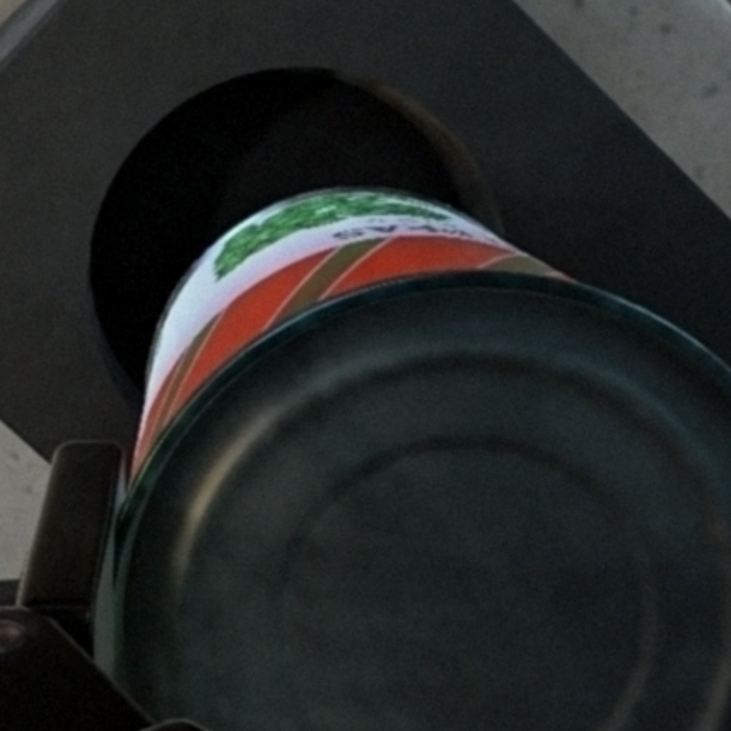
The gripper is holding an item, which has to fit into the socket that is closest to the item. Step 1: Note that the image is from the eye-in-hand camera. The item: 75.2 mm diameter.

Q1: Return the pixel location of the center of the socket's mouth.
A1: (300, 281)

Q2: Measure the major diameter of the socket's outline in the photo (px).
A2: 425 px

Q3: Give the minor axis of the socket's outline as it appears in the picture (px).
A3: 415 px

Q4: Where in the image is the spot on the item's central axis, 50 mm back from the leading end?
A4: (390, 472)

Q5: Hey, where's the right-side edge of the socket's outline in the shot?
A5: (508, 279)

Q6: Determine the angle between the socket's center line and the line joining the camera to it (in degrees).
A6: 10°

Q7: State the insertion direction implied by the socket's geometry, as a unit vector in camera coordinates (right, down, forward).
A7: [-0.07, -0.12, 0.99]

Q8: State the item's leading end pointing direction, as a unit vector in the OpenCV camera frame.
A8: [0.00, -0.14, 0.99]

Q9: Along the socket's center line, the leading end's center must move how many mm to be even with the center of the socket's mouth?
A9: Can't tell exactly when looking along the axis: roughly 13 to 41 mm. A look from the side would help.

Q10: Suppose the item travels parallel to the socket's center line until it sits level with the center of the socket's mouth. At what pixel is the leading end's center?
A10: (340, 377)

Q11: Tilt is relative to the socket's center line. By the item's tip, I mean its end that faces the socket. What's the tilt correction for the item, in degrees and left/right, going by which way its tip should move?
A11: 4° left

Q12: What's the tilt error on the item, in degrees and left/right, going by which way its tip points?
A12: 4° right

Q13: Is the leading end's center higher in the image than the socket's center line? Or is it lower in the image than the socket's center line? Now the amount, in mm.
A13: lower, 18.6 mm

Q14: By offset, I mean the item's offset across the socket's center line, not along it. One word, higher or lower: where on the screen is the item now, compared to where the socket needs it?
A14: lower

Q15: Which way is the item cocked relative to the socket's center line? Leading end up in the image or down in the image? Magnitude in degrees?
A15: up, 1°

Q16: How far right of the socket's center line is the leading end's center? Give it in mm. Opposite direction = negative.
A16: +7.9

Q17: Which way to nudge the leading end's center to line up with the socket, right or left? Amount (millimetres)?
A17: left, 7.9 mm
